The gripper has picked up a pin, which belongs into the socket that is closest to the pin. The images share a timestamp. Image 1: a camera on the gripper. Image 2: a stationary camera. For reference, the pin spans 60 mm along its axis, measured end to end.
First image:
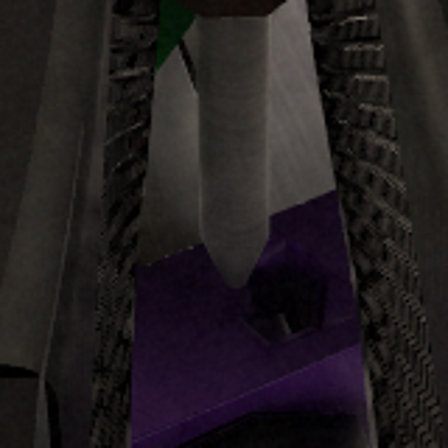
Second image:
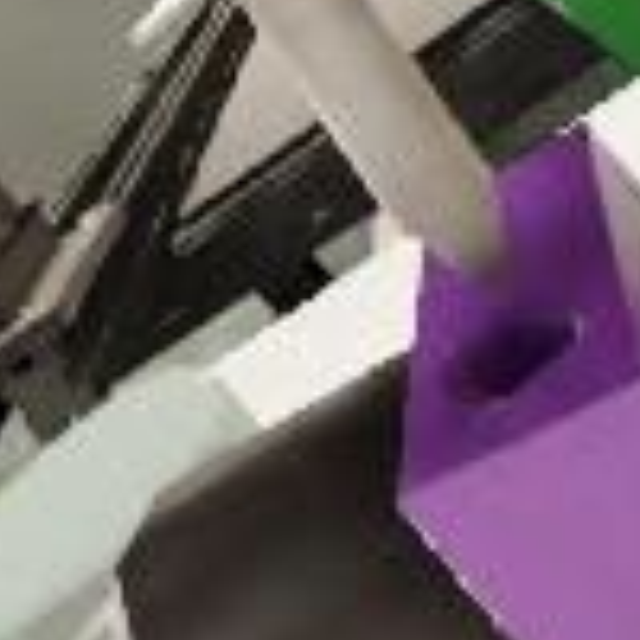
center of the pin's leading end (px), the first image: (235, 279)
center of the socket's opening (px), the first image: (276, 292)
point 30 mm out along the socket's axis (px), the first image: (231, 103)
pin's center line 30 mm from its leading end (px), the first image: (232, 12)
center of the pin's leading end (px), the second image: (495, 277)
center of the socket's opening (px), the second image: (507, 348)
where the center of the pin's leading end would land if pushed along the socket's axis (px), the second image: (525, 311)
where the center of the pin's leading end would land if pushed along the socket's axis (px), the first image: (238, 293)

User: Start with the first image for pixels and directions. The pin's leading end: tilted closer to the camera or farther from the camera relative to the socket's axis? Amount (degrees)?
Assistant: closer, 11°

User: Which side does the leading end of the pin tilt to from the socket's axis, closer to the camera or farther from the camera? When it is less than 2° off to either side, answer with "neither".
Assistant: closer

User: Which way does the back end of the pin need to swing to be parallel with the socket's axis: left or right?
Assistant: left

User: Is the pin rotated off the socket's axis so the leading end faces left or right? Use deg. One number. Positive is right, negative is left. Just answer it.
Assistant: -10

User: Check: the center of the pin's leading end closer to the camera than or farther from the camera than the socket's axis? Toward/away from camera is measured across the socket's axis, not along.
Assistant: farther

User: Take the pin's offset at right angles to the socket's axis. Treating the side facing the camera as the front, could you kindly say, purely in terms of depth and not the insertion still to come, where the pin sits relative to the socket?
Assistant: Behind it

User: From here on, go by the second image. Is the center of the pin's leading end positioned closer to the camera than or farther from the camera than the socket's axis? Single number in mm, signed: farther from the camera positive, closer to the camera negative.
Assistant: 3

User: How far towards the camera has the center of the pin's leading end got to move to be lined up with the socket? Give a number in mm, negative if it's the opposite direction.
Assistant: 3

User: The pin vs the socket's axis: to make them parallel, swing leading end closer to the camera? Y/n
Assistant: yes

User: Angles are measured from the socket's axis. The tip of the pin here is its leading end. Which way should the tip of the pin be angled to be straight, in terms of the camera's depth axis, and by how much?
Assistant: Toward the camera, 14°
